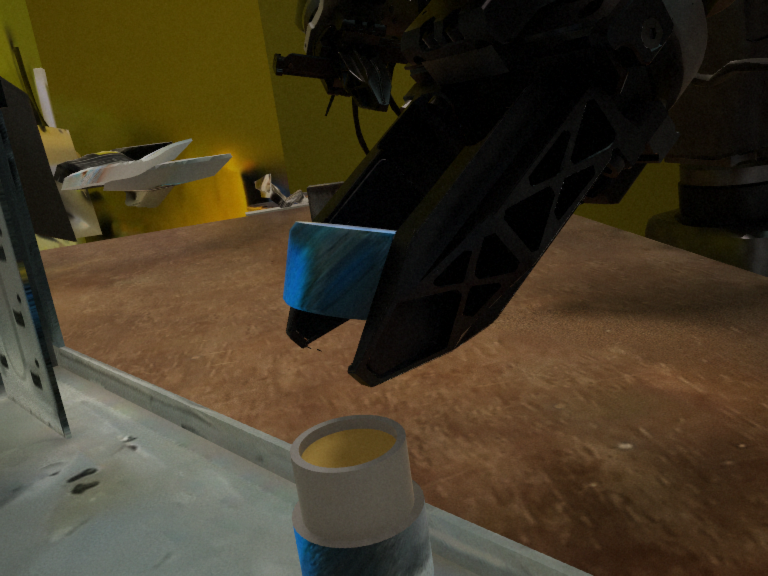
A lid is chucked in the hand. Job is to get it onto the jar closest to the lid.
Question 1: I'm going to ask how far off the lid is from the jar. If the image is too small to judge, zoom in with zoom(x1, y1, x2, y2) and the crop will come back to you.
zoom(170, 160, 570, 560)
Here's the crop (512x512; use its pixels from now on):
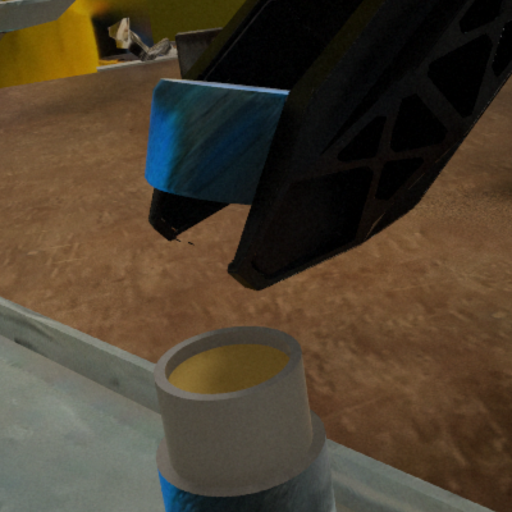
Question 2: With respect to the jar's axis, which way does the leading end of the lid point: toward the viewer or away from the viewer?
Toward
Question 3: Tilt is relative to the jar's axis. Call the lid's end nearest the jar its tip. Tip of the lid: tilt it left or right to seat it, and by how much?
Right by 14°
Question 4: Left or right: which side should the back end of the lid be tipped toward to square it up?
Left
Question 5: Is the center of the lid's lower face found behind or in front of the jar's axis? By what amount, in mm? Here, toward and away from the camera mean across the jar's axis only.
9 mm behind
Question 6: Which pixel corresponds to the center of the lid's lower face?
(236, 189)
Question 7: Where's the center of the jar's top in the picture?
(227, 360)
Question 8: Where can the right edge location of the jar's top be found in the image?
(301, 347)
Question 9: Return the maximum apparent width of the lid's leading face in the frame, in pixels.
184
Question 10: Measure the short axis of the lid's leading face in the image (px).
27
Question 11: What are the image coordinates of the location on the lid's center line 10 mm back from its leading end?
(241, 135)
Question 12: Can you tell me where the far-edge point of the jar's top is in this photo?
(224, 327)
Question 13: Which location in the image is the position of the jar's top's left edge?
(152, 372)
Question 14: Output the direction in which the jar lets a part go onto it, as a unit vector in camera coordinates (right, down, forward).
[0.13, 0.96, 0.26]
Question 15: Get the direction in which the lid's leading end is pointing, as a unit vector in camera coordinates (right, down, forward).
[-0.11, 0.99, 0.11]
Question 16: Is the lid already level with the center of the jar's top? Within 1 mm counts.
No
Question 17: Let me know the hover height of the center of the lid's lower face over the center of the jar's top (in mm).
29
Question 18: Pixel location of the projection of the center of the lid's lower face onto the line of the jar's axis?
(203, 209)
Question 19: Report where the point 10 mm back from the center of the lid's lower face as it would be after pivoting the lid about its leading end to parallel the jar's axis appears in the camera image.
(228, 136)
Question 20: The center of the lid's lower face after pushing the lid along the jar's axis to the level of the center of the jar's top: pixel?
(257, 333)
